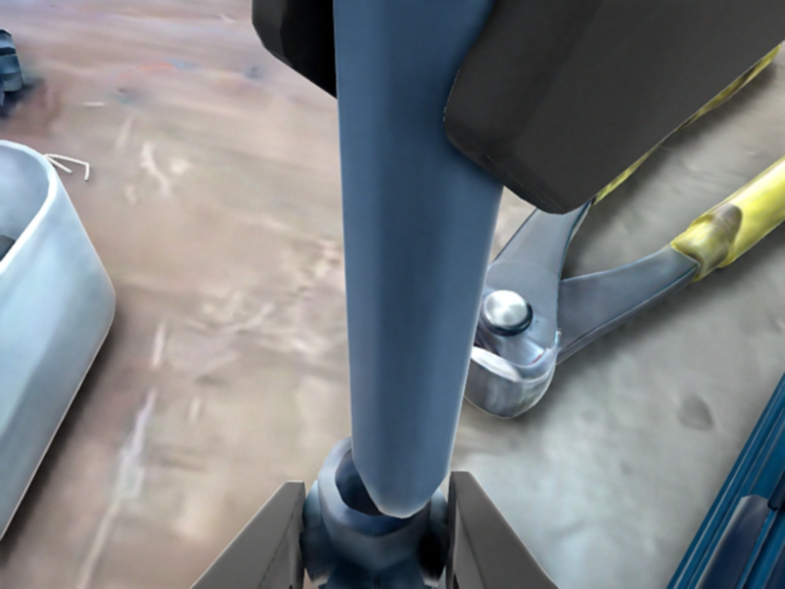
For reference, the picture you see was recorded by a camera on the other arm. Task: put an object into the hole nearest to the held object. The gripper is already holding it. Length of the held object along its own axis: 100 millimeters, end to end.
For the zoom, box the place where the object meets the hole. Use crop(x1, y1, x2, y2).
crop(230, 209, 610, 589)
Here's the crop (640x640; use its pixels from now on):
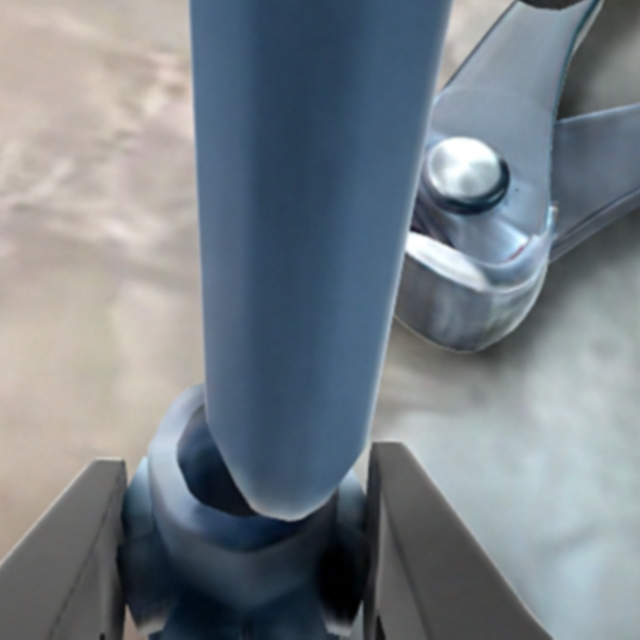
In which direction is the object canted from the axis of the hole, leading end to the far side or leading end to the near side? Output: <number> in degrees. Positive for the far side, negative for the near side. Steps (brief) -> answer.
If it were straight, the object would be seen about 25° from end-on
It's seen about 25° from end-on
Its rear end leans 25 - 25 = 0°
Answer: 0
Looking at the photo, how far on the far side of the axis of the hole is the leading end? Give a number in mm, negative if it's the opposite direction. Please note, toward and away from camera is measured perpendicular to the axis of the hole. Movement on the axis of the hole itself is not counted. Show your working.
Leading end at [285, 472], hole at [244, 452]
Gap along the axis ≈ 11.7 mm
Pushed straight in, it lands at [281, 540]
Its miss has a component of 86.4 px to the near side
Scale that way ≈ 12.54 px/mm
Offset = 86.4 / 12.54 = 6.9 mm
Answer: -6.9
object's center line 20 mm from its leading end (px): [297, 310]
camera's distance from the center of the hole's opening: 9.9 cm
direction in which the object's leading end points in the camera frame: [-0.02, 0.64, 0.77]
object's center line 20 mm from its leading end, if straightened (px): [296, 313]
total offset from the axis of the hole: 7.5 mm
